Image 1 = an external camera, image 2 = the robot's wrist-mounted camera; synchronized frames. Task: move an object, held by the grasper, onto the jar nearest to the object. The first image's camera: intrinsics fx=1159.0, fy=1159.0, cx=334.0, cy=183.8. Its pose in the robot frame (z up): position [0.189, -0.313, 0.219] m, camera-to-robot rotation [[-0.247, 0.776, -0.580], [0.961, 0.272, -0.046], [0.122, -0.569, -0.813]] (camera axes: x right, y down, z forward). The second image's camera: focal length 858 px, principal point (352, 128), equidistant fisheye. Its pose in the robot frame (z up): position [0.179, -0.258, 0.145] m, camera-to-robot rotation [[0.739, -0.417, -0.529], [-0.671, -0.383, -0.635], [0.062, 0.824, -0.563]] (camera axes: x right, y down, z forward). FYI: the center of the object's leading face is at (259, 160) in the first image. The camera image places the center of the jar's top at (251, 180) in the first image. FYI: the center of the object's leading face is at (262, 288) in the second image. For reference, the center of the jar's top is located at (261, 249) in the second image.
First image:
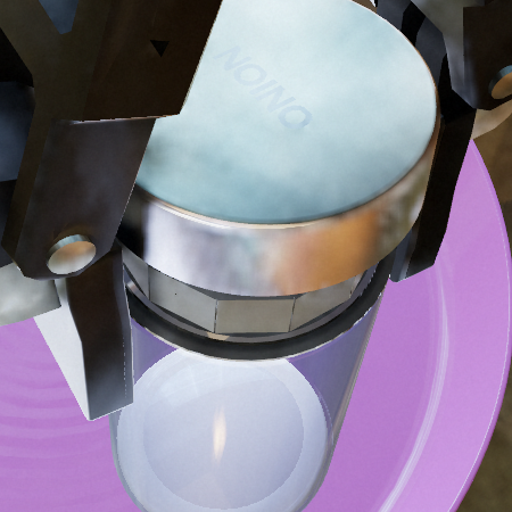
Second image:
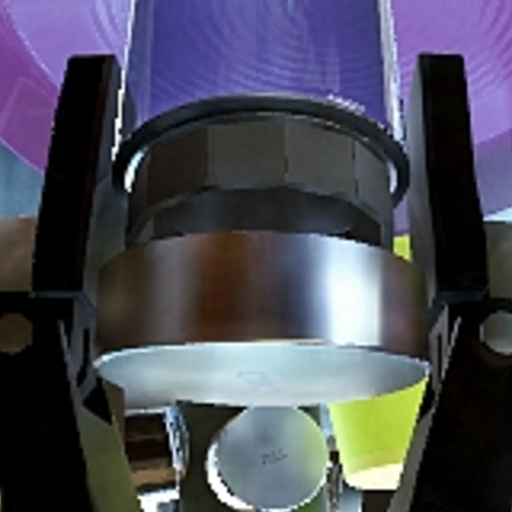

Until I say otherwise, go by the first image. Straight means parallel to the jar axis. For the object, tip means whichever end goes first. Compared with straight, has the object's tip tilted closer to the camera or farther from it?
Closer to the camera.

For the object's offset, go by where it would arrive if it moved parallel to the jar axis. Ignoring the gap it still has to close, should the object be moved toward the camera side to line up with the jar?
No

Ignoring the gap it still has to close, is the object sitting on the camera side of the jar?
Yes

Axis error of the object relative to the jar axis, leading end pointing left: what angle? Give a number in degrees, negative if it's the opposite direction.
-2

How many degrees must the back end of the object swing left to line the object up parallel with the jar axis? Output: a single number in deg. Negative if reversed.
-2

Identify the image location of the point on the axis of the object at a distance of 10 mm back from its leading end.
(262, 105)

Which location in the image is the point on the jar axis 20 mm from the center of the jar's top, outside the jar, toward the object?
(261, 85)

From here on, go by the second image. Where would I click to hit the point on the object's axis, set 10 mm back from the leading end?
(262, 361)

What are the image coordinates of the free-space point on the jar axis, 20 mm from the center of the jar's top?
(264, 388)

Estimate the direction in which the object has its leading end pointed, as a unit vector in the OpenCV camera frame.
[-0.03, -0.89, 0.46]

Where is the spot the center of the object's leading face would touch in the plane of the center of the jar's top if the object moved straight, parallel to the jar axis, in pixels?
(261, 244)

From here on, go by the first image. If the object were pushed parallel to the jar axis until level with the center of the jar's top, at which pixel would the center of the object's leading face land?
(256, 189)
